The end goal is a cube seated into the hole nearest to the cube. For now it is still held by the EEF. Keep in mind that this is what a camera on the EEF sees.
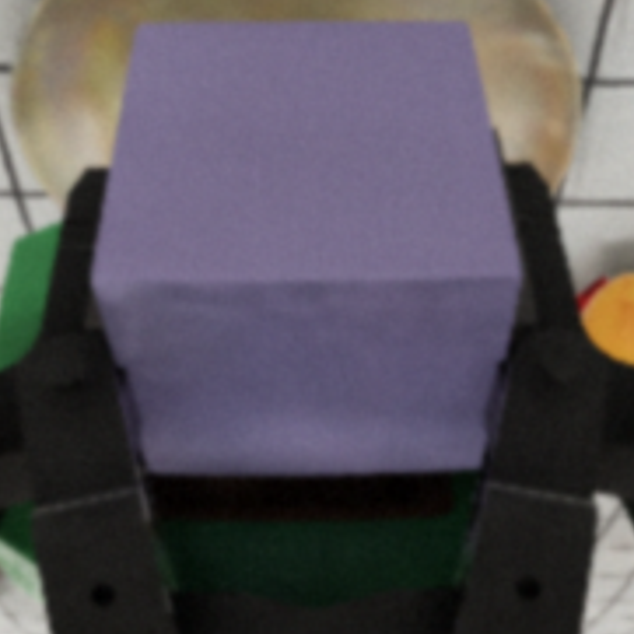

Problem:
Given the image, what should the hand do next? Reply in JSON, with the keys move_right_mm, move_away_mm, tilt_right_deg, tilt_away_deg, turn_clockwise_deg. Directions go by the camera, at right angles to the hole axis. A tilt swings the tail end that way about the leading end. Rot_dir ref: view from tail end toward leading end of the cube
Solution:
{"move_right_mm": -8.0, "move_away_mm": -1.8, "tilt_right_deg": 0, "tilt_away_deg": -2, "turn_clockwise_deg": 0}
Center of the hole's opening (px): (264, 370)
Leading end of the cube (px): (312, 350)
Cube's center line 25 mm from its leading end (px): (312, 254)
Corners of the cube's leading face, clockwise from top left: (170, 242), (451, 239), (483, 472), (146, 476)
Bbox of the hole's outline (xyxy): [89, 250, 437, 503]
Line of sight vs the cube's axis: 34 degrees
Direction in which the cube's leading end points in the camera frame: [-0.01, 0.76, 0.65]
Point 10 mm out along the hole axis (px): (262, 337)
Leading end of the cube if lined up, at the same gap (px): (264, 362)
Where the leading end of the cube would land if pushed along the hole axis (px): (312, 359)
